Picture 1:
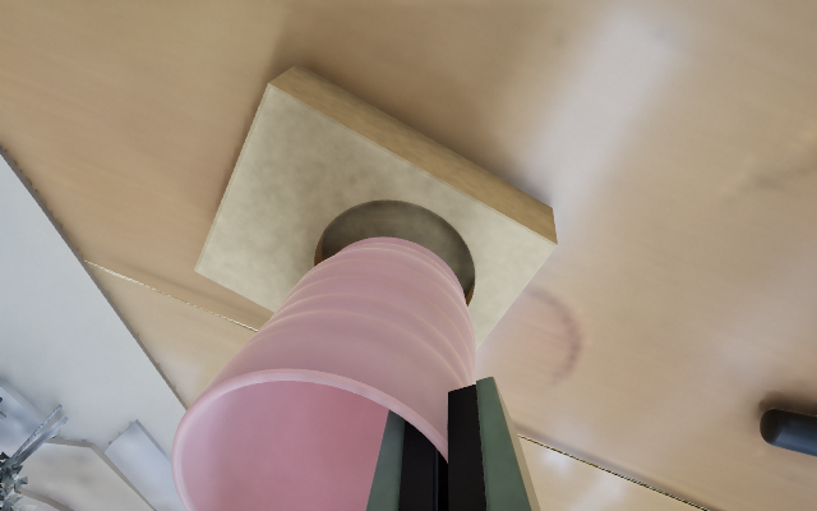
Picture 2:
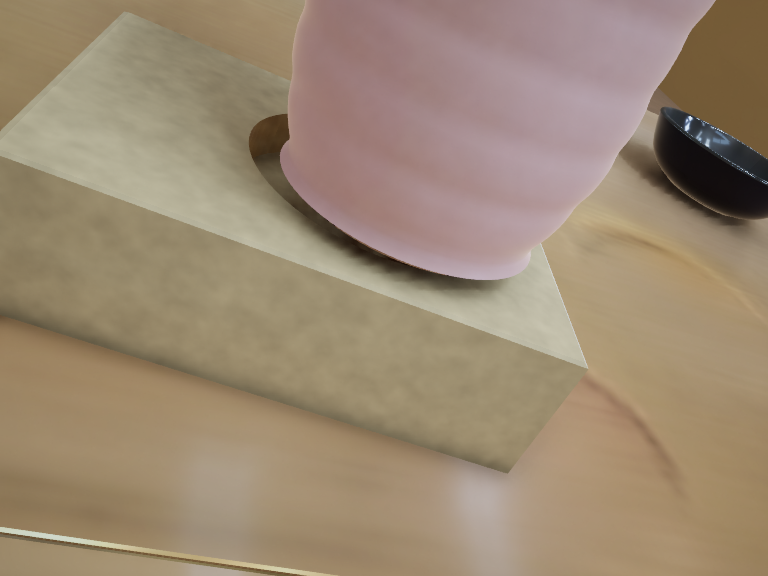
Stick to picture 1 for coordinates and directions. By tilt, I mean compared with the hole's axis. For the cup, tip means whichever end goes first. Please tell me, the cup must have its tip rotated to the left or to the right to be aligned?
To the left.
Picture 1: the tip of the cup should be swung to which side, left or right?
left
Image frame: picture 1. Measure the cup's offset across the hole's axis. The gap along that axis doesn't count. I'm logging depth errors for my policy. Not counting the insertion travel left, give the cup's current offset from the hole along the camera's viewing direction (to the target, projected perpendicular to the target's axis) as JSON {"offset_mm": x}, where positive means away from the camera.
{"offset_mm": 11.4}
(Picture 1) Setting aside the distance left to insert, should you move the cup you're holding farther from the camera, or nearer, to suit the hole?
Nearer
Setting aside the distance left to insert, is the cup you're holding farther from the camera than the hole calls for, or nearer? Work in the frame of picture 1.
Farther
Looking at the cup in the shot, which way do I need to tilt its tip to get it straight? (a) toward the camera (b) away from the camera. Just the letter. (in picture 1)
a
